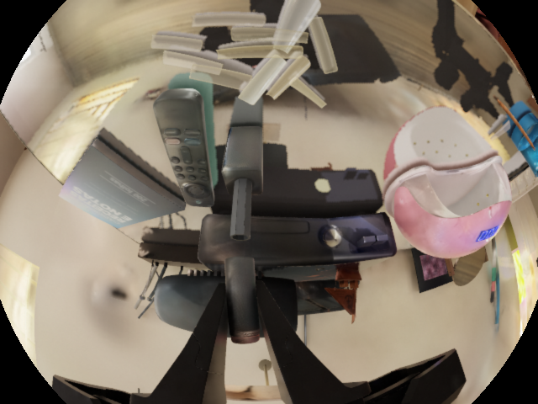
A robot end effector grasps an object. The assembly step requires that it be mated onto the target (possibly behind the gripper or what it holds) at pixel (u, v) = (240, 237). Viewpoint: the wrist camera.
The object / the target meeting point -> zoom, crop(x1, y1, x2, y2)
crop(140, 200, 300, 360)
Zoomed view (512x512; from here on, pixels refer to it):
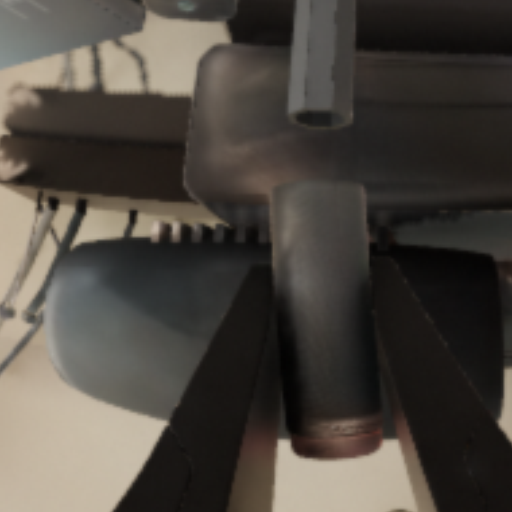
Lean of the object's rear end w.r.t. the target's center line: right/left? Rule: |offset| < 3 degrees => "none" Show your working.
Leading end at x=316, y=190
30 mm back along its center line: x=328, y=357
If it were straight, that would be at x=313, y=357
The difference has a component of 15.3 px right
At about 5.91 px/mm, that's 15.3 / 5.91 = 2.6 mm
Its rear end leans asin(2.6 / 30) = 5° that way, so its leading end points left
Answer: right
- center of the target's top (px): x=320, y=119
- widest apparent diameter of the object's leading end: 95 px
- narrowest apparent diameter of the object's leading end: 21 px
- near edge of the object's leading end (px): x=317, y=179
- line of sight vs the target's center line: 71 degrees
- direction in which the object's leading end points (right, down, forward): [-0.10, -0.87, 0.48]
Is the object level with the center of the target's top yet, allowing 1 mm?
no
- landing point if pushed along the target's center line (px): x=319, y=115
